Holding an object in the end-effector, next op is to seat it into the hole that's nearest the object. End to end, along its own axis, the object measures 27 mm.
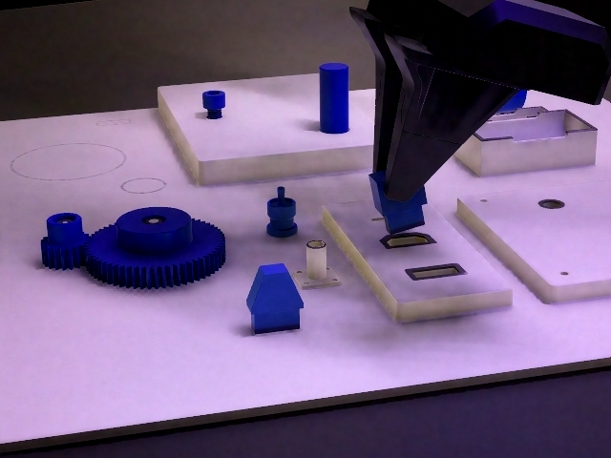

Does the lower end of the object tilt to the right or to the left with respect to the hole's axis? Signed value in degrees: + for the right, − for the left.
+10
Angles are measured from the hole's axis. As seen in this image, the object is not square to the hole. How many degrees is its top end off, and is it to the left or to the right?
10 degrees, to the left
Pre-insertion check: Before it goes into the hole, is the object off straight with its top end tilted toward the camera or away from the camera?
Its top end is tilted 3° toward the camera.
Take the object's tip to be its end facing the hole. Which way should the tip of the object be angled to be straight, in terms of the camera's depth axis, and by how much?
Toward the camera, 3°
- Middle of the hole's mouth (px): (406, 239)
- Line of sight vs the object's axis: 65 degrees
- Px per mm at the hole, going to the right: 2.2
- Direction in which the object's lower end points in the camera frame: [0.20, 0.89, 0.41]
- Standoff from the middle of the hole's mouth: 6 mm
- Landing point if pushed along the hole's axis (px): (404, 240)
